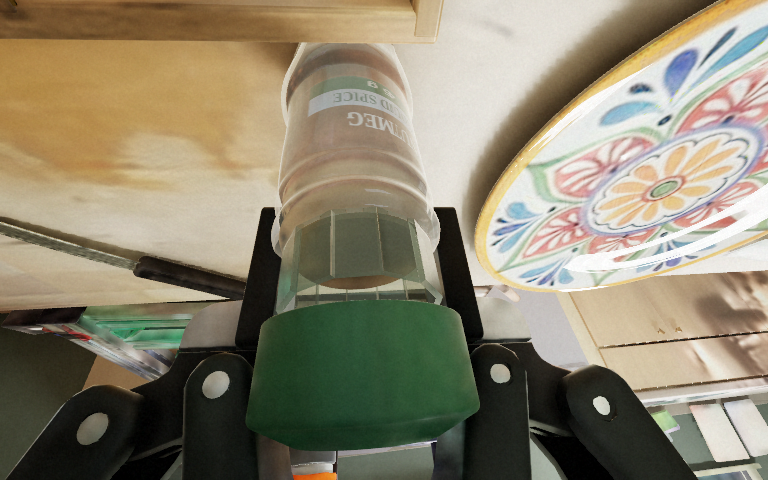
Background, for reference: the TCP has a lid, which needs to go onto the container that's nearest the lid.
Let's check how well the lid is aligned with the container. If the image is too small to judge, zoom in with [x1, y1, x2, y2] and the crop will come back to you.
[160, 120, 520, 480]
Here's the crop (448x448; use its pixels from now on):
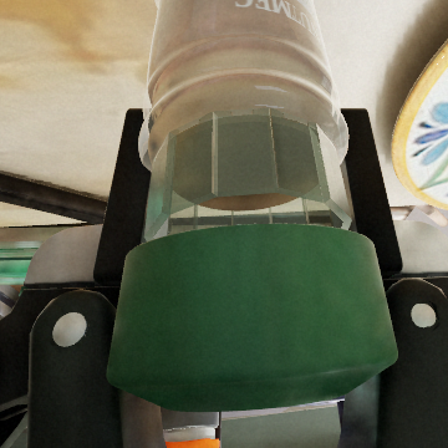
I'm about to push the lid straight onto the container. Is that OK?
No. Swing the lid's tail end 8° nearer to the camera, pivoting on its leading end. Then guide it straight on.
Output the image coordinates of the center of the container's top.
[251, 239]
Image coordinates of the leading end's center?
[253, 258]
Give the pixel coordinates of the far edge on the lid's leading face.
[254, 278]
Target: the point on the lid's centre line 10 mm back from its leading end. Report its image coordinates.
[255, 323]
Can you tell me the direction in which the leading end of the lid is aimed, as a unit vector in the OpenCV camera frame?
[-0.06, -0.88, 0.46]
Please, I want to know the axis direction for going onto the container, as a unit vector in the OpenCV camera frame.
[-0.09, -0.81, 0.59]
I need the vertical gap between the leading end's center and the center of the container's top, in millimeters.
3 mm
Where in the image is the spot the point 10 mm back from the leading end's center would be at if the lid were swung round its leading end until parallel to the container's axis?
[256, 322]
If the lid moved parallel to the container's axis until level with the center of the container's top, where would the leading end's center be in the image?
[252, 239]
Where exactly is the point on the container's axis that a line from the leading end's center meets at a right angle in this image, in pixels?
[252, 258]
